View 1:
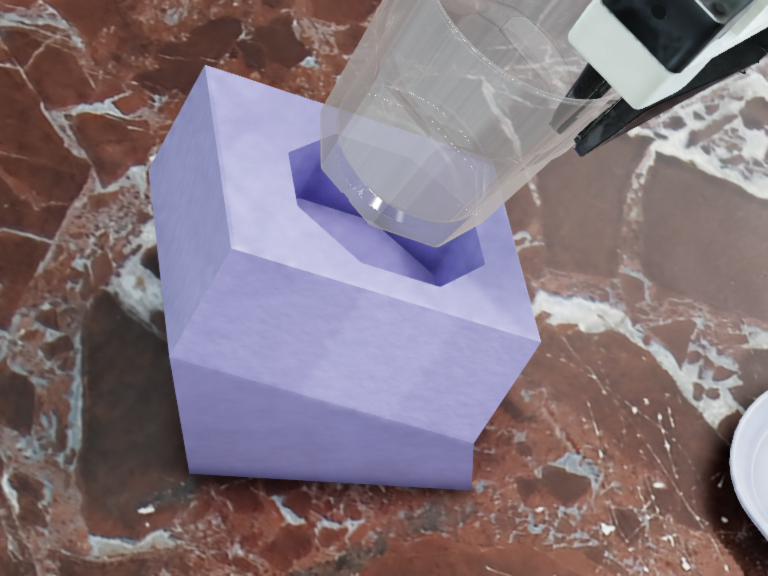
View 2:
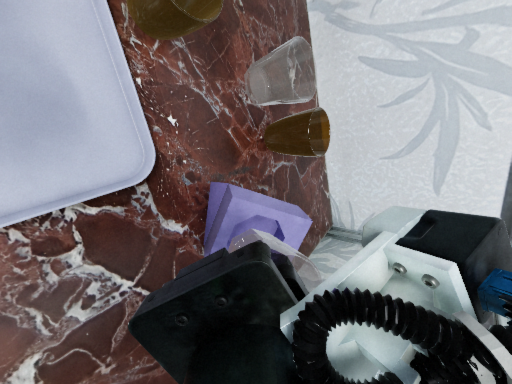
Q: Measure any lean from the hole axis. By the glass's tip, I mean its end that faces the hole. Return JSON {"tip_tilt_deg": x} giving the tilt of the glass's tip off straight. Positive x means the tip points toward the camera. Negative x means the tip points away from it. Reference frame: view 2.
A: {"tip_tilt_deg": -10}

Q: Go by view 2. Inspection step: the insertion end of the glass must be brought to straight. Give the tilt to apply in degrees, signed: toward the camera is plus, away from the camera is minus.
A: 10°

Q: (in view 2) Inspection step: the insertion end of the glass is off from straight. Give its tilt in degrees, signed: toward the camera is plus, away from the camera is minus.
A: -10°

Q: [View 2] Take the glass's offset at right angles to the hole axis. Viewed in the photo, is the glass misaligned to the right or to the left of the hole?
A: Left

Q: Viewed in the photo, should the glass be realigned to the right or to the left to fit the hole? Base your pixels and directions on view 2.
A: Right

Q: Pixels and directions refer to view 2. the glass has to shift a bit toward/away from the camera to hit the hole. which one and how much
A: toward, 9 mm

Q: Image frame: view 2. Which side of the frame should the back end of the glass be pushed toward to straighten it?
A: Left
